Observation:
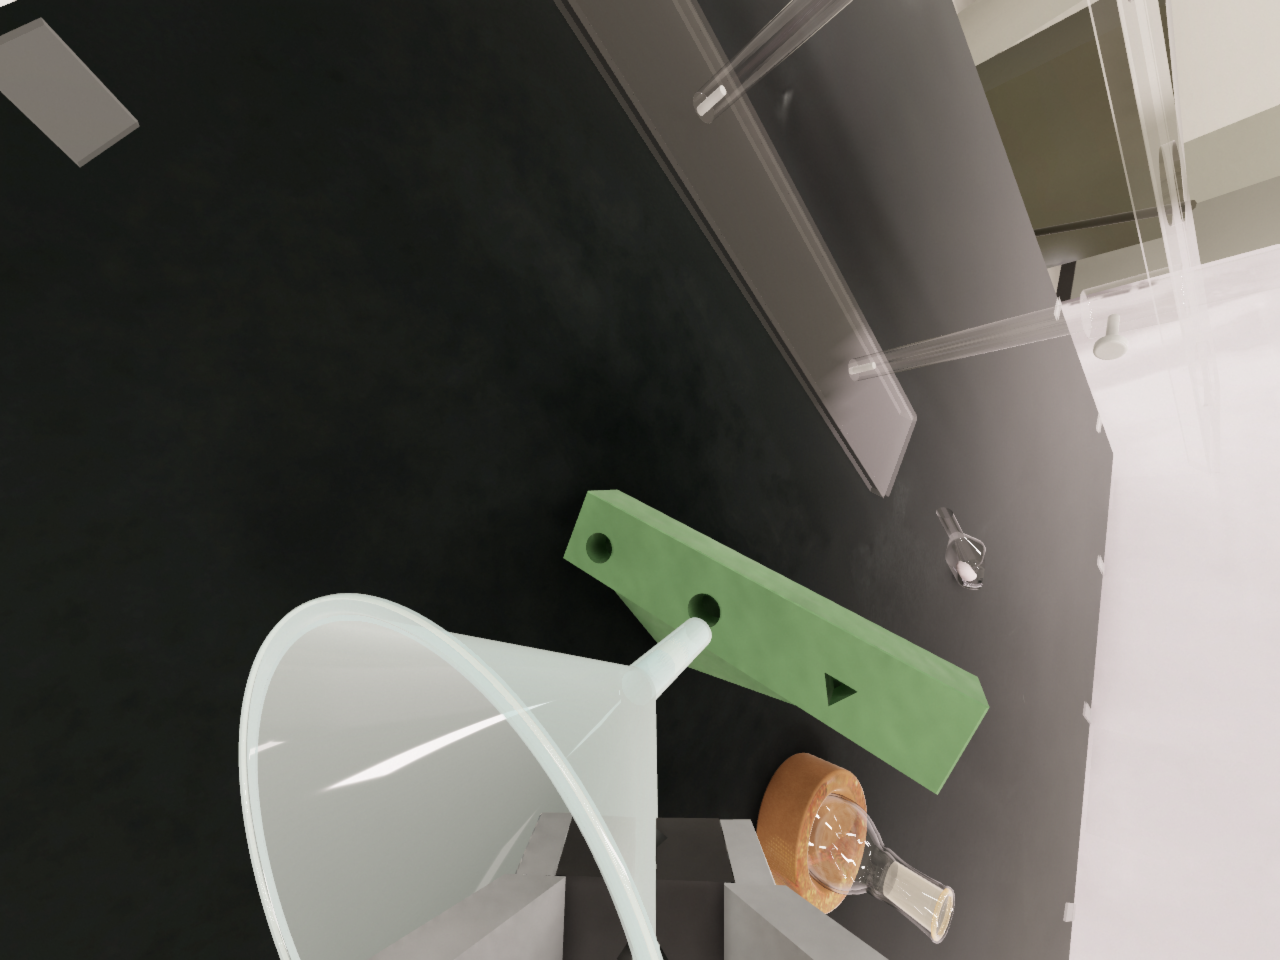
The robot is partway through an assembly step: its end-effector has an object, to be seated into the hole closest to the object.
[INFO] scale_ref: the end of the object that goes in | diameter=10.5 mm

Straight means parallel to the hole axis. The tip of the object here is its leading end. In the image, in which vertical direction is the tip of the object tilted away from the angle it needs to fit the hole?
Up
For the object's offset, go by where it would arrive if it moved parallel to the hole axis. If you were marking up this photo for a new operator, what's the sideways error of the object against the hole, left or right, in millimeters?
Right, 3 mm
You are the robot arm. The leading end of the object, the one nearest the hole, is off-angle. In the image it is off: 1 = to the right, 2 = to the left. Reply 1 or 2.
1
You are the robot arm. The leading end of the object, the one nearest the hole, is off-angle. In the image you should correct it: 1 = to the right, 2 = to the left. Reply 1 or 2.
2
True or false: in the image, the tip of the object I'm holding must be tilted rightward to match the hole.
False
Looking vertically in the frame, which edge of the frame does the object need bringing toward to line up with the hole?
The top edge
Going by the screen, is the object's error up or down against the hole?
The error is down on the screen.
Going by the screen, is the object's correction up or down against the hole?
The correction is up on the screen.
